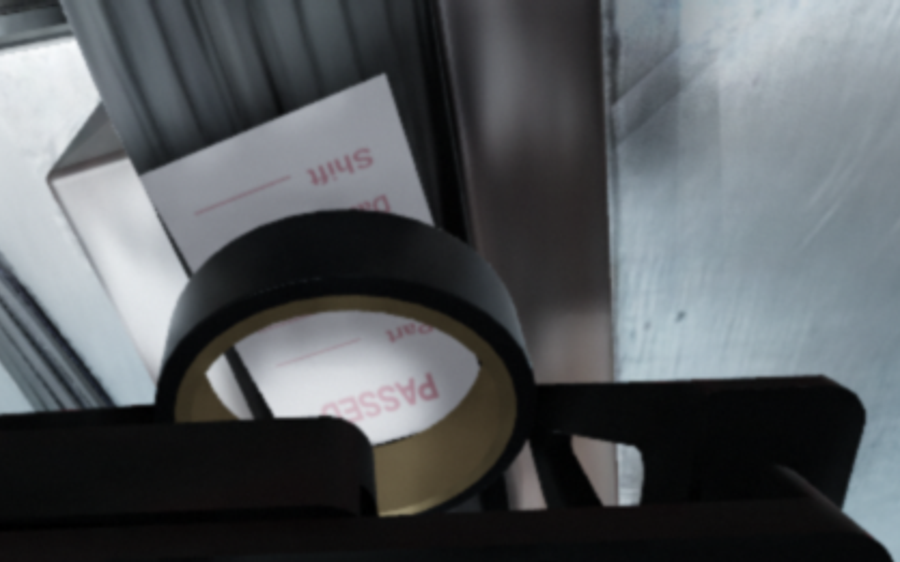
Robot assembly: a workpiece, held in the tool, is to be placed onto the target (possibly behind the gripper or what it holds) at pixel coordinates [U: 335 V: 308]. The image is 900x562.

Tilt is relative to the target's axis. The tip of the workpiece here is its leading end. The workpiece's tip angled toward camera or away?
toward
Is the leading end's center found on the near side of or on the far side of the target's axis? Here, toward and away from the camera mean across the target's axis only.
Far side
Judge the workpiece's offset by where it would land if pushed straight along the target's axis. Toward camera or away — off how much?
10.5 mm away from the camera.
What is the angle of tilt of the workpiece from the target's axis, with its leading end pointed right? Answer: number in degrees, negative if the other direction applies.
-1.3
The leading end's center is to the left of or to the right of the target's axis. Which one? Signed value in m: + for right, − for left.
0.0018
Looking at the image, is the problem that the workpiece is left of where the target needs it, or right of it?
It's right of it.
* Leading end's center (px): (343, 361)
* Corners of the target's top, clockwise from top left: (135, 178), (386, 72), (495, 412), (302, 468)
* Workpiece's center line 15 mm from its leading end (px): (344, 406)
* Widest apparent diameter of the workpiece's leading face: 350 px
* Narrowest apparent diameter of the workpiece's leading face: 259 px
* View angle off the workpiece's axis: 43.3°
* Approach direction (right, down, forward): [0.01, -0.64, 0.77]
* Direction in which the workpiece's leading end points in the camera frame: [-0.01, -0.75, 0.66]
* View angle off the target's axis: 30.2°
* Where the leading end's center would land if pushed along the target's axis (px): (343, 345)
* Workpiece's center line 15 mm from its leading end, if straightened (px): (343, 398)
